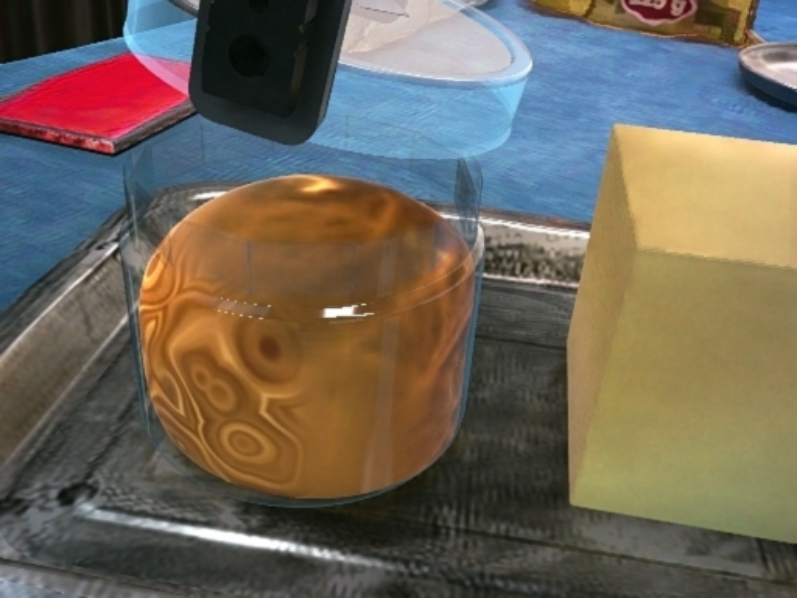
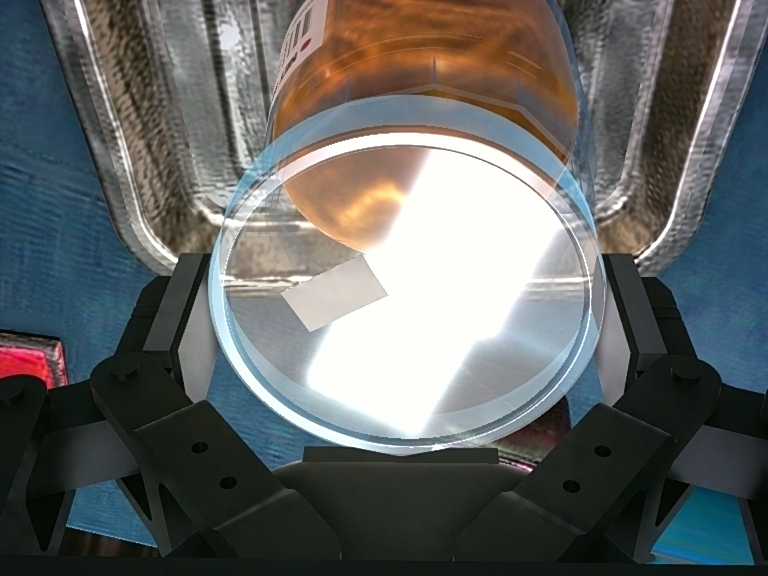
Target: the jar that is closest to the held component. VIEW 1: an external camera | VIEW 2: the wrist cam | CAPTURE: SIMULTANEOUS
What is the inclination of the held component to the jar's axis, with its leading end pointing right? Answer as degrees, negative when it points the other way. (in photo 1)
-12

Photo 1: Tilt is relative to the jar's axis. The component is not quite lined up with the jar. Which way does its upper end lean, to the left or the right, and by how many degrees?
To the right, 12°

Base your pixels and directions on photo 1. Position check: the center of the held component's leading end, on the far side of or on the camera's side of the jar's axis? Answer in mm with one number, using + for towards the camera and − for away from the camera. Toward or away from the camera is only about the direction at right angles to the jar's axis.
-4

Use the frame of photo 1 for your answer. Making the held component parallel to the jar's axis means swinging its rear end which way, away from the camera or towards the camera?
away

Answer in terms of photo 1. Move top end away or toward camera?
away
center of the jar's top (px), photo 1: (305, 167)
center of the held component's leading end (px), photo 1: (327, 67)
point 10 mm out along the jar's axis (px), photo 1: (306, 124)
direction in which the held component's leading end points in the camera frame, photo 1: [-0.27, 0.81, 0.52]
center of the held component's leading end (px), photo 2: (407, 273)
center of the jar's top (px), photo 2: (427, 221)
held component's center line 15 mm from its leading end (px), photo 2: (405, 312)
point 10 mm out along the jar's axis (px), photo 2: (427, 249)
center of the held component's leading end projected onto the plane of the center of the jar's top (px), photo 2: (407, 210)
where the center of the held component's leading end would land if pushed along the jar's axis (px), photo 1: (325, 161)
